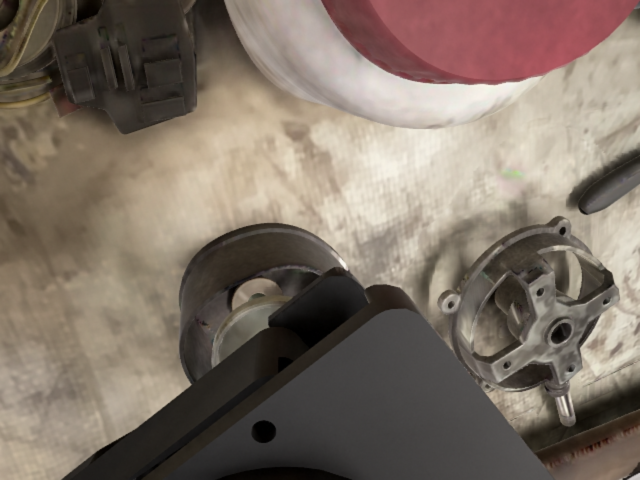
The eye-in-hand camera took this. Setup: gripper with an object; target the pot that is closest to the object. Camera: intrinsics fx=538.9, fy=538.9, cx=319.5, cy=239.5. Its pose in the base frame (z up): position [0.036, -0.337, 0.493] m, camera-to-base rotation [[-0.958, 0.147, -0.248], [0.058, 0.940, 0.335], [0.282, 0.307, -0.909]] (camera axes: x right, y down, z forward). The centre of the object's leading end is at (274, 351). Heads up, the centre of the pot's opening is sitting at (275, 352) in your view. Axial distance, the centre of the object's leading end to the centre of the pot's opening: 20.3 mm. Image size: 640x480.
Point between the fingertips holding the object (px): (280, 358)
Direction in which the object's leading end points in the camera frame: [-0.13, -0.32, 0.94]
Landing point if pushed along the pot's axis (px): (264, 325)
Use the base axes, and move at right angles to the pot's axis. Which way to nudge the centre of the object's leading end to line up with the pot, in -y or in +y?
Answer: +y
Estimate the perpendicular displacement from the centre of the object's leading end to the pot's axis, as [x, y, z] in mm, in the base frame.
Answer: [-3.6, 12.6, 0.0]
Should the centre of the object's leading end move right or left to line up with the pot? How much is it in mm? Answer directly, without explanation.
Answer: 0.3 mm right
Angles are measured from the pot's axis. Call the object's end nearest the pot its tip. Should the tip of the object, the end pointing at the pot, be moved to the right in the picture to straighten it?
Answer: No
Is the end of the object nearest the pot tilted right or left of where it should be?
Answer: right
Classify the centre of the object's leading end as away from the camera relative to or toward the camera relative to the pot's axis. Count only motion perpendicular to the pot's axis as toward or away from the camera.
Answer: Toward
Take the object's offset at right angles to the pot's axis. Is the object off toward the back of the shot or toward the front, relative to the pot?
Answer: Toward the front
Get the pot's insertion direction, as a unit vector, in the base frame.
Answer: [0.00, 0.00, -1.00]
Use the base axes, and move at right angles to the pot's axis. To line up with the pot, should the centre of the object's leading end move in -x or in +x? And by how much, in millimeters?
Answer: 3.6 mm -x
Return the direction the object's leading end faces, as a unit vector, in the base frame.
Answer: [-0.16, 0.01, -0.99]
